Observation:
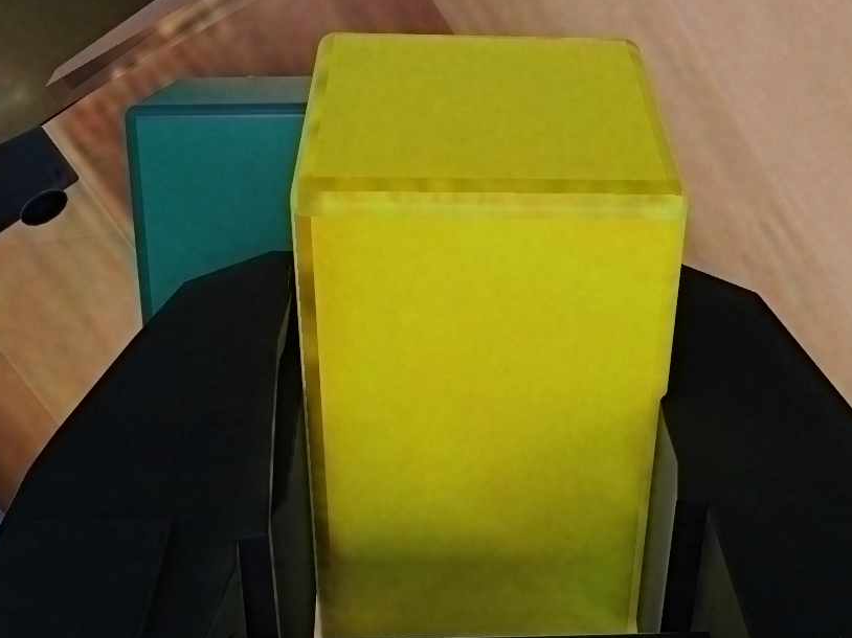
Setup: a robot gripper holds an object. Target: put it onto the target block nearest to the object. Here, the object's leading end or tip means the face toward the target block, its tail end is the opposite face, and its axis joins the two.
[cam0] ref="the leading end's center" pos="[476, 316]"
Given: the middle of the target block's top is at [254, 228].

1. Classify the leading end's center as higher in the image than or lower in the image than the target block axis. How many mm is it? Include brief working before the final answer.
Leading end at [476, 316], target block at [254, 228]
Gap along the axis ≈ 28.7 mm
Pushed straight on, it lands at [475, 246]
Its miss has a component of 22.2 px down in the image
Scale that way ≈ 8.12 px/mm
Offset = 22.2 / 8.12 = 2.7 mm
Answer: lower, 2.7 mm
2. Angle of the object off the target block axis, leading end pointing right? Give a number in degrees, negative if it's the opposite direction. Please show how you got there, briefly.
Leading end at [476, 316]
20 mm back along its center line: [481, 447]
If it were straight, that would be at [478, 385]
The difference has a component of 1.6 px right
At about 11.73 px/mm, that's 1.6 / 11.73 = 0.1 mm
Its tail end leans asin(0.1 / 20) = 0° that way
Answer: 0
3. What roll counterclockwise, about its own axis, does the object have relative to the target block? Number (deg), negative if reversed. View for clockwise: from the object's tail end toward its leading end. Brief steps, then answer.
Across its leading end, its midline runs from [333, 316] to [617, 316]
Matched to the target block, that would run from [333, 318] to [617, 314]
So it's rolled about 1° clockwise
Answer: -1
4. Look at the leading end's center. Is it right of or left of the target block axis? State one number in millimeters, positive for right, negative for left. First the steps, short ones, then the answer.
Leading end at [476, 316], target block at [254, 228]
Gap along the axis ≈ 28.7 mm
Pushed straight on, it lands at [475, 246]
Its miss has a component of 219.8 px right
Scale that way ≈ 8.42 px/mm
Offset = 219.8 / 8.42 = 26.1 mm
Answer: 26.1
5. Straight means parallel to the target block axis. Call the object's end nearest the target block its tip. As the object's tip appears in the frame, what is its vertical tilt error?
Tip tilted up
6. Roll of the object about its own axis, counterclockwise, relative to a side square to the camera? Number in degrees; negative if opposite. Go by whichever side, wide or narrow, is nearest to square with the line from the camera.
-2
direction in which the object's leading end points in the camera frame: [-0.07, -0.52, 0.85]
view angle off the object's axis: 34 degrees
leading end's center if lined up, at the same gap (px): [208, 295]
